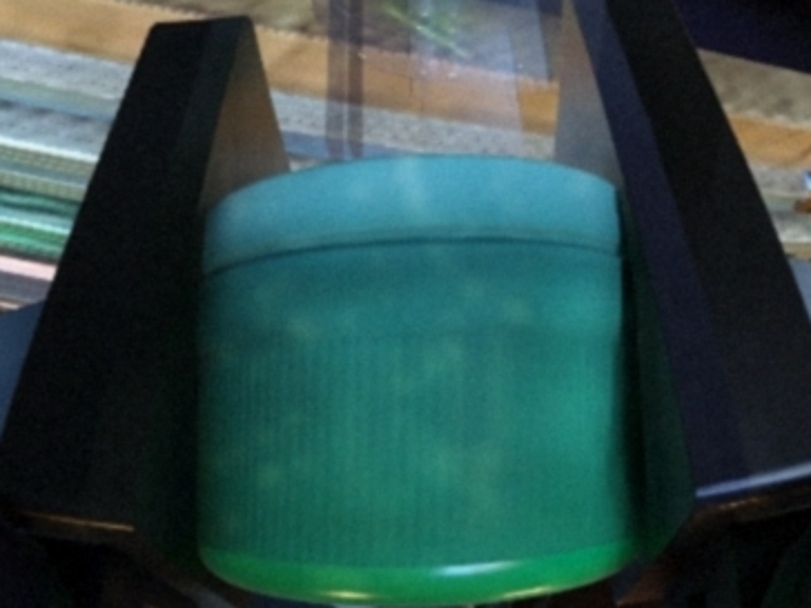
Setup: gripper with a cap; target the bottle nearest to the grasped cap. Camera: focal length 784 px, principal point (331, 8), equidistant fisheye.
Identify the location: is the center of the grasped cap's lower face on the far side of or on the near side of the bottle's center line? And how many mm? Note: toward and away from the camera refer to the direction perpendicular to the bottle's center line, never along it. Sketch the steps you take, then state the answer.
Leading end at (416, 232), bottle at (480, 159)
Gap along the axis ≈ 5.5 mm
Pushed straight on, it lands at (414, 152)
Its miss has a component of 11.9 px to the near side
Scale that way ≈ 6.87 px/mm
Offset = 11.9 / 6.87 = 1.7 mm
=> 1.7 mm to the near side
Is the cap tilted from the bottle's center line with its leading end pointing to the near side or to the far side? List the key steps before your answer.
If it were straight, the cap would be seen about 69° from end-on
It's seen about 73° from end-on
Its rear end leans 73 - 69 = 4° to the far side, so its leading end points to the near side
=> near side
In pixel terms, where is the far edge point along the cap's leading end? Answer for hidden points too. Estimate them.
(426, 280)
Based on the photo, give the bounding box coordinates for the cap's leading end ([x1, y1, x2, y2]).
[203, 150, 628, 281]
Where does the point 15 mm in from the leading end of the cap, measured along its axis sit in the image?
(422, 480)
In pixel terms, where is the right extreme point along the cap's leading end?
(625, 215)
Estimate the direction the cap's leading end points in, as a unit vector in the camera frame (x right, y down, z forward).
[0.01, -0.83, 0.55]
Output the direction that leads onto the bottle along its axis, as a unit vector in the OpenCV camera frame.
[0.02, -0.79, 0.61]
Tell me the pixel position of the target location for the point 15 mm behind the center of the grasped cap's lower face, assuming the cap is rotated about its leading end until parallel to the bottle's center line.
(421, 480)
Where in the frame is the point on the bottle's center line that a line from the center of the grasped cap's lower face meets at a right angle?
(486, 238)
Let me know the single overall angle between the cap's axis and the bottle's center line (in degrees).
4
